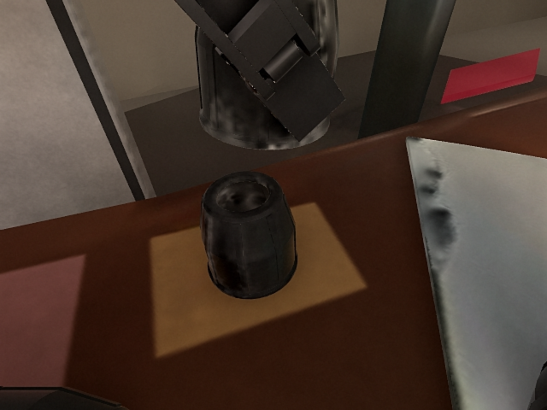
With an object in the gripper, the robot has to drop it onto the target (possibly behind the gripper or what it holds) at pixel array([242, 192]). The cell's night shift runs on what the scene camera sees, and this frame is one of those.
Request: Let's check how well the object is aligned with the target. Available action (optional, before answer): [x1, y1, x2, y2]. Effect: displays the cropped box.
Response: [190, 20, 420, 250]
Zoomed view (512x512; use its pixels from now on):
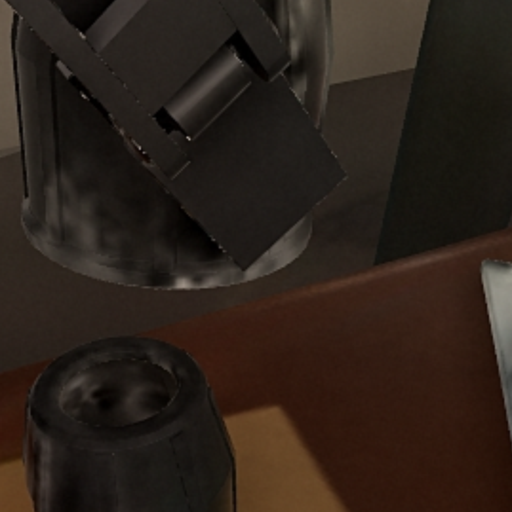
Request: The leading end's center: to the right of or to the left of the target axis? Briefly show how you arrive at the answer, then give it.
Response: Leading end at (167, 219), target at (117, 383)
Gap along the axis ≈ 32.7 mm
Pushed straight on, it lands at (180, 375)
Its miss has a component of 63.6 px to the right
Scale that way ≈ 5.17 px/mm
Offset = 63.6 / 5.17 = 12.3 mm
Answer: Right
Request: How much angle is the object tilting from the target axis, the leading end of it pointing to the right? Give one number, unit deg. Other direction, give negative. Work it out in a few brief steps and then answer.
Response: Leading end at (167, 219)
10 mm back along its center line: (169, 158)
If it were straight, that would be at (162, 159)
The difference has a component of 6.9 px to the right
At about 6.44 px/mm, that's 6.9 / 6.44 = 1.1 mm
Its tail end leans asin(1.1 / 10) = 6° that way, so its leading end points to the left
Answer: -6
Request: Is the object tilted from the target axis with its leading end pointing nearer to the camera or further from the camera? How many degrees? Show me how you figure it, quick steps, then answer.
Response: Leading end at (167, 219)
10 mm back along its center line: (169, 158)
If it were straight, that would be at (162, 159)
The difference has a component of 0.3 px further from the camera
At about 2.51 px/mm, that's 0.3 / 2.51 = 0.1 mm
Its tail end leans asin(0.1 / 10) = 1° that way, so its leading end points nearer to the camera
Answer: 1 degree nearer
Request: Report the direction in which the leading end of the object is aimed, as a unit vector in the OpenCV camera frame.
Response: [-0.05, 0.77, 0.63]
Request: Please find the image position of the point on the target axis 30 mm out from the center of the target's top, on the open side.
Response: (95, 242)
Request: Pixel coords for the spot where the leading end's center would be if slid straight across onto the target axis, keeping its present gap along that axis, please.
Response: (92, 227)
